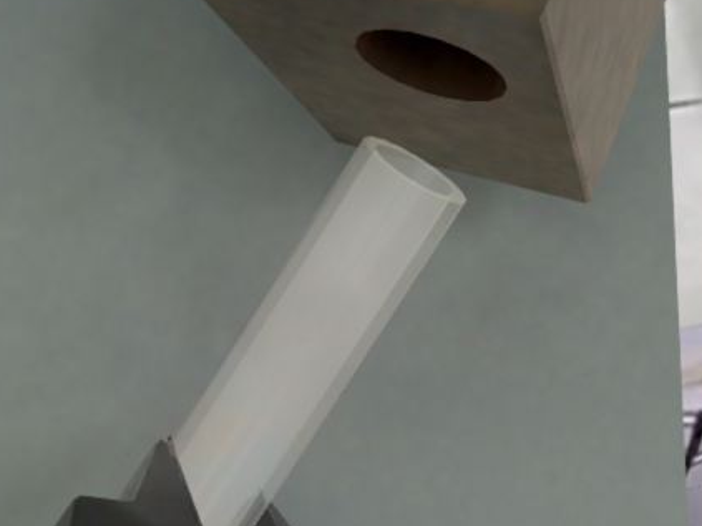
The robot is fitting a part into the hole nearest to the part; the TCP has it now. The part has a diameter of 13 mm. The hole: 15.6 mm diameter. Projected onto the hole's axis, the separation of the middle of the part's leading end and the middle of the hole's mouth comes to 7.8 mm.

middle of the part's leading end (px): [414, 170]
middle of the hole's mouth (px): [429, 67]
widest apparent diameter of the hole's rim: 160 px
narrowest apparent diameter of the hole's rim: 54 px
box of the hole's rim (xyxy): [355, 29, 506, 101]
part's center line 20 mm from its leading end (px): [314, 326]
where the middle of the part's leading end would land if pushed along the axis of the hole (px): [439, 102]
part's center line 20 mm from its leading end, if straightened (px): [350, 344]
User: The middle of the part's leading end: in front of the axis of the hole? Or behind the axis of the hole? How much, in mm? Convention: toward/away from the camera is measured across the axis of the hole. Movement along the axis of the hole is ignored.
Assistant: 9.3 mm behind
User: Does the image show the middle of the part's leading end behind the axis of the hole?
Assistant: yes
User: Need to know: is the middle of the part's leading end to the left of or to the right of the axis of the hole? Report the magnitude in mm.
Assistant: 2.2 mm right
